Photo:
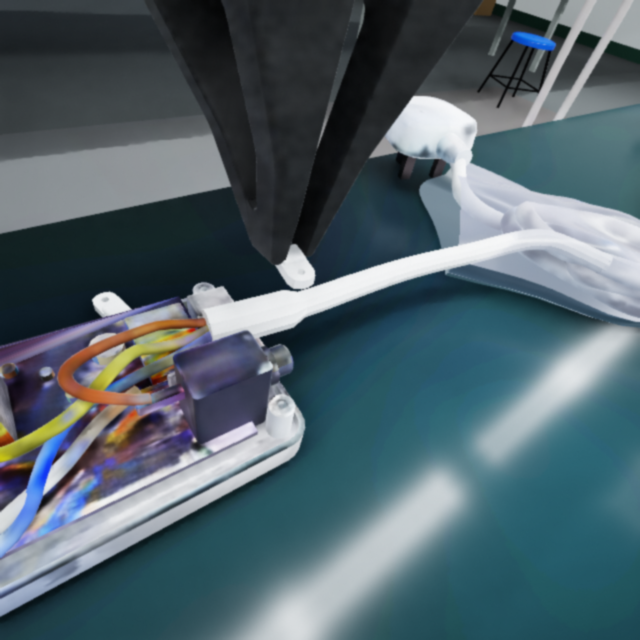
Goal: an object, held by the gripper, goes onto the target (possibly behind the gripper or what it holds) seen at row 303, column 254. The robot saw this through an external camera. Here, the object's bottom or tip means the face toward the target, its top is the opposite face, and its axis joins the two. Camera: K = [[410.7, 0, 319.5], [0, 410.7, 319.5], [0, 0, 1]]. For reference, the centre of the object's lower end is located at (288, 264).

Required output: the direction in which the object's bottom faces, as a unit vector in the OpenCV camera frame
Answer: [-0.17, 0.68, 0.72]
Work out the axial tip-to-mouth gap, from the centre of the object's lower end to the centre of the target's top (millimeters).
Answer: 10.2 mm
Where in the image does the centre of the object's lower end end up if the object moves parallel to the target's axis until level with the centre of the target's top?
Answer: (285, 290)
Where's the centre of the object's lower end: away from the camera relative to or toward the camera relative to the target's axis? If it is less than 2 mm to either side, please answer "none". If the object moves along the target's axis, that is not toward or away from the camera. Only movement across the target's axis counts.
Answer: Away
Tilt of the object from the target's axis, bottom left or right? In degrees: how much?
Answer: Left, 0.7°
